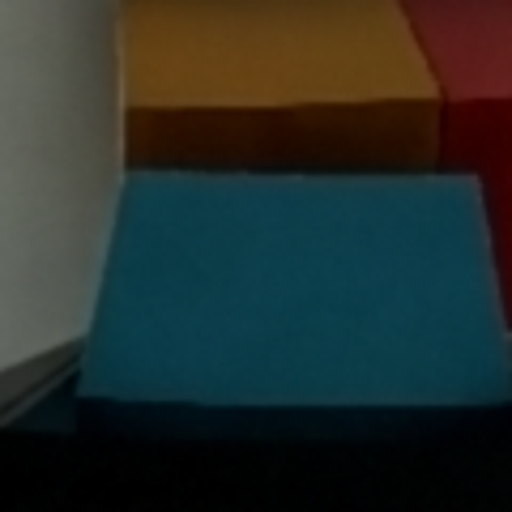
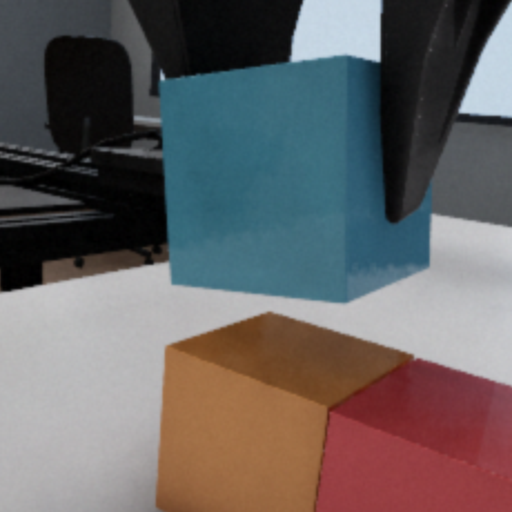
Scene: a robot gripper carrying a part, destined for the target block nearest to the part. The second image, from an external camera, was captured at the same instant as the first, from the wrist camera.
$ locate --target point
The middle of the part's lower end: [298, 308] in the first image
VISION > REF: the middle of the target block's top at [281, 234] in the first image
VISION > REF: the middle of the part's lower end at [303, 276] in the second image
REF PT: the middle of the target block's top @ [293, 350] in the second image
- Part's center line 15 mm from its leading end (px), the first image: [297, 388]
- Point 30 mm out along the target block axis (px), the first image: [313, 378]
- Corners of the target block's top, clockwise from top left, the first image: [120, 107], [444, 94], [424, 340], [127, 356]
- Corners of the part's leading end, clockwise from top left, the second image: [170, 285], [275, 257], [430, 268], [345, 304]
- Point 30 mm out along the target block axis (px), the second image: [310, 213]
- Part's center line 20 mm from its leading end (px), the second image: [302, 179]
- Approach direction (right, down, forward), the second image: [-0.09, 0.95, 0.30]
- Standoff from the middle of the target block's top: 16.6 mm
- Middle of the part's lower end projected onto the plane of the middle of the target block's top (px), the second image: [294, 349]
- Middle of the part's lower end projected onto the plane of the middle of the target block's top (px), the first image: [281, 233]

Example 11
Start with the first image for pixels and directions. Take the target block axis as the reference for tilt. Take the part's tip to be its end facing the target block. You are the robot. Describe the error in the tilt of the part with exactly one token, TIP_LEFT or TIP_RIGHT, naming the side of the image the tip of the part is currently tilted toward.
TIP_RIGHT

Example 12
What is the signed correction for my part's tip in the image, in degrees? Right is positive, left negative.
-8°
